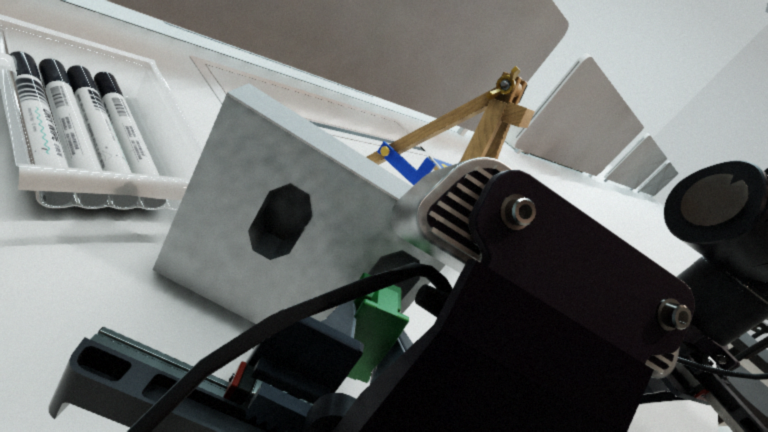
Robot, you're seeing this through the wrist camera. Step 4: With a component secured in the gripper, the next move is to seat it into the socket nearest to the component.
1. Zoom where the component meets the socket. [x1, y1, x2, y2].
[280, 200, 460, 380]
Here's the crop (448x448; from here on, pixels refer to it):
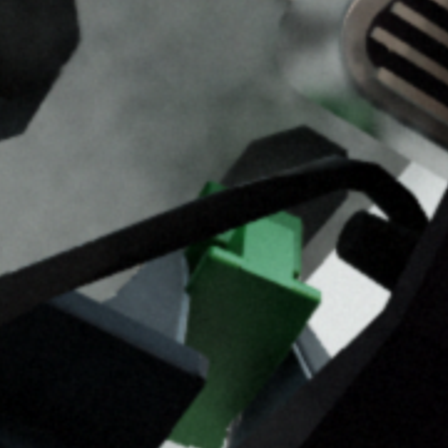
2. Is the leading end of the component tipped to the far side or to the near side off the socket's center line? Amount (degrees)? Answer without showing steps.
far side, 1°
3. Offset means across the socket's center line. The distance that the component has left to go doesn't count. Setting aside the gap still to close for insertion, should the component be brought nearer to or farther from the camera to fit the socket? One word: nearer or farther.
nearer
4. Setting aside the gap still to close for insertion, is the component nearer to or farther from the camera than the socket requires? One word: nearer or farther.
farther
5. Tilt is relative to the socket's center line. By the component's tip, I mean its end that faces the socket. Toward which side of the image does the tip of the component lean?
Left
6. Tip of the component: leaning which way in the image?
Left
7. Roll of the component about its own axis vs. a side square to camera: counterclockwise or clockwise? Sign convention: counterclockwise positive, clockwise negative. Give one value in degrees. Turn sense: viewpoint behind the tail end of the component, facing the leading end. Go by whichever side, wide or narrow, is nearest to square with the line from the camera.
-19
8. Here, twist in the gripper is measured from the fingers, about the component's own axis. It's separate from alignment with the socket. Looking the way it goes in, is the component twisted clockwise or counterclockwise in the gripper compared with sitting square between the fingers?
It's twisted counterclockwise in the gripper.
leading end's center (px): (228, 245)
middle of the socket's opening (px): (265, 211)
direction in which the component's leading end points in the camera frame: [0.05, -0.44, 0.89]
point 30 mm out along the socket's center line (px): (251, 310)
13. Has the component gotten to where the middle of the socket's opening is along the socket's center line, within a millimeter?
no
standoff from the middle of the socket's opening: 4 mm
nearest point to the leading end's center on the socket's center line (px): (263, 224)
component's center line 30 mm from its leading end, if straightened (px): (208, 349)
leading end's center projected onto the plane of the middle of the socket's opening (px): (230, 232)
